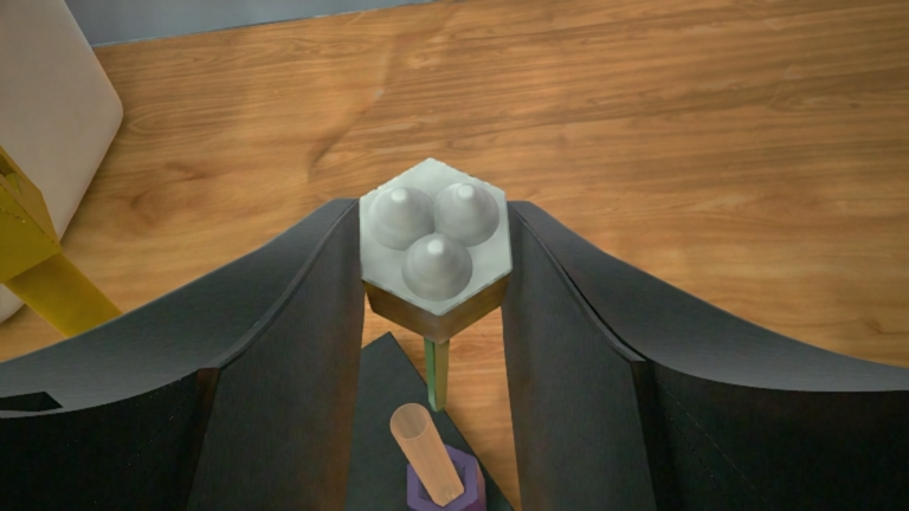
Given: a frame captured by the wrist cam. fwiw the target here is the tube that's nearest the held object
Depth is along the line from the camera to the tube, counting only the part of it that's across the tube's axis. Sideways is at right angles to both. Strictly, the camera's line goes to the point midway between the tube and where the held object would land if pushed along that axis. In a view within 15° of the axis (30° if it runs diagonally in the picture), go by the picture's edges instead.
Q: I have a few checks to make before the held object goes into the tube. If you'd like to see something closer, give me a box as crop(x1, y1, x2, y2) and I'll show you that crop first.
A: crop(360, 310, 500, 450)
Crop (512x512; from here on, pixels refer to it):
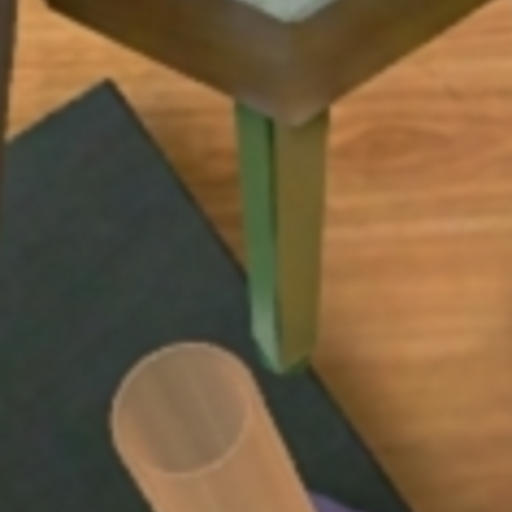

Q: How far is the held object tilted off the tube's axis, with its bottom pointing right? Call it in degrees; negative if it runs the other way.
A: -3

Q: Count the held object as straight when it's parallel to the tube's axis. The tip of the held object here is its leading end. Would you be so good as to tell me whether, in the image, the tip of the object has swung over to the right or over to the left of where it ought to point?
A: It has swung 3° over to the left.

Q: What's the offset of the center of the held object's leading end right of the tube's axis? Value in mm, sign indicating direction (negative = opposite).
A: 9.8

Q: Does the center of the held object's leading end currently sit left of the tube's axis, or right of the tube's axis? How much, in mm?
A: 9.8 mm right

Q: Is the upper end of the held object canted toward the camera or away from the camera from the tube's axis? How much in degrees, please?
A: 19° toward

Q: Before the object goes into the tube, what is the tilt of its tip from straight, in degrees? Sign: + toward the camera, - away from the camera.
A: -19°
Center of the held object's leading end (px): (285, 350)
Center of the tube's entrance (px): (184, 411)
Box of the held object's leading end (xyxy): [260, 325, 311, 376]
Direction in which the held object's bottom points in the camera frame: [-0.02, 0.35, 0.94]
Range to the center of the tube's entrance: 23.1 cm
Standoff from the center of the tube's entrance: 1.1 mm
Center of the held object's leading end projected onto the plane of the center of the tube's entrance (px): (288, 356)
